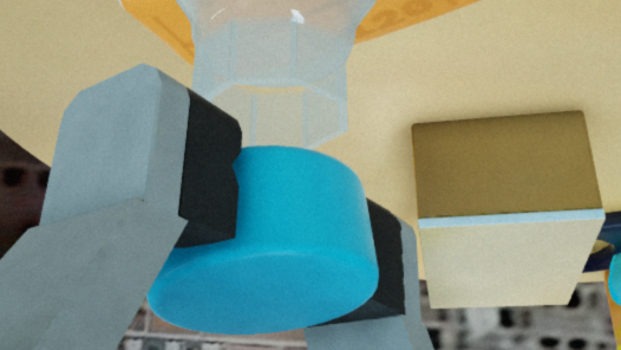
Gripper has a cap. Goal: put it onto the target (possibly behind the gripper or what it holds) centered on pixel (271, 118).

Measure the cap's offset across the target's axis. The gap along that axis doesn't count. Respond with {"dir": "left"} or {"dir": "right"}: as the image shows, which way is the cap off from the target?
{"dir": "left"}

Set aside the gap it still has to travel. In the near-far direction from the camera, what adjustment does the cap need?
Move it farther from the camera.

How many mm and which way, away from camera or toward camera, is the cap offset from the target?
4 mm toward the camera.

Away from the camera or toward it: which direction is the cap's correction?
Away from the camera.

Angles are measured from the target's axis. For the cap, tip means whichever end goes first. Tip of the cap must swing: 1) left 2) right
2

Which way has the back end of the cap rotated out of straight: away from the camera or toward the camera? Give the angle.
Toward the camera, 5°

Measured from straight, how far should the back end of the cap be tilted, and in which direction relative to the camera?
5°, away from the camera
